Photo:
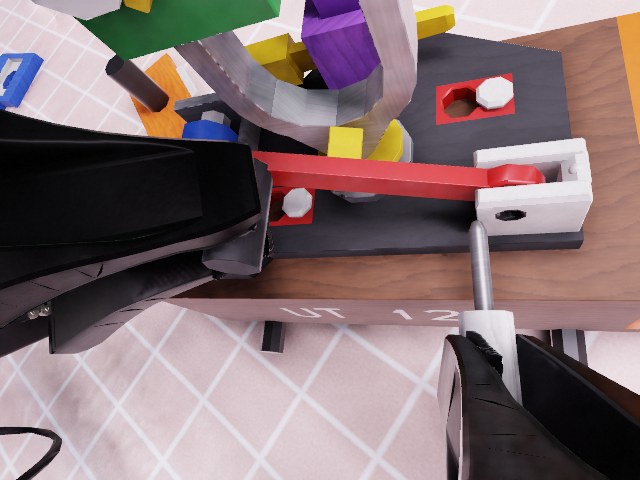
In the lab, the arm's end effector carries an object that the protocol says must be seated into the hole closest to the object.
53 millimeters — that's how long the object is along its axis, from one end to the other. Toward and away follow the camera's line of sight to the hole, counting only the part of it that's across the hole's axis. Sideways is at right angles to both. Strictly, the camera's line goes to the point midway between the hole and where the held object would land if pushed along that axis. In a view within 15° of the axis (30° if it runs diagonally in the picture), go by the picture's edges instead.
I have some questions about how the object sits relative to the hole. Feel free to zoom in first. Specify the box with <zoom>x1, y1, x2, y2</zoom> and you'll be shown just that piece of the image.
<zoom>390, 130, 560, 300</zoom>
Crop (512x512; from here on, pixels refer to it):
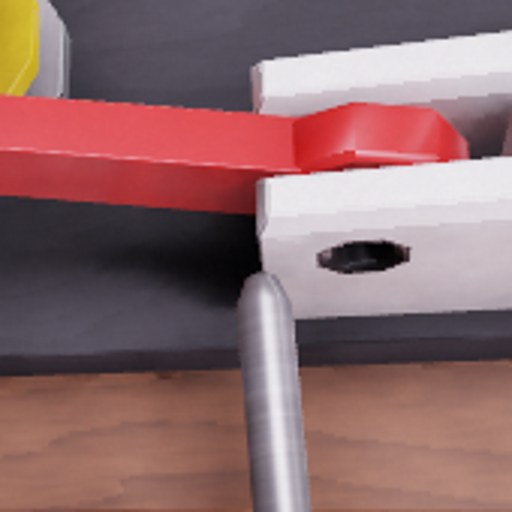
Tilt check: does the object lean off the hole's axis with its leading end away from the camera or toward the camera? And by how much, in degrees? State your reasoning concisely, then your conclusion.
If it were straight, the object would be seen about 68° from end-on
It's seen about 73° from end-on
Its rear end leans 73 - 68 = 5° away from the camera, so its leading end points toward the camera
Answer: toward, 5°
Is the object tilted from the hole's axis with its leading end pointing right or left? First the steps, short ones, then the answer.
Leading end at (261, 275)
20 mm back along its center line: (279, 482)
If it were straight, that would be at (268, 479)
The difference has a component of 10.0 px right
At about 11.67 px/mm, that's 10.0 / 11.67 = 0.9 mm
Its rear end leans asin(0.9 / 20) = 3° that way, so its leading end points left
Answer: left
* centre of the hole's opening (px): (362, 256)
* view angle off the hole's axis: 68°
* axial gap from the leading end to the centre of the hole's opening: 1.4 mm
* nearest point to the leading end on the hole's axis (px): (363, 270)
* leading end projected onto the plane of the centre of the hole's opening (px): (260, 262)
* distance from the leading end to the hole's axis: 9.0 mm
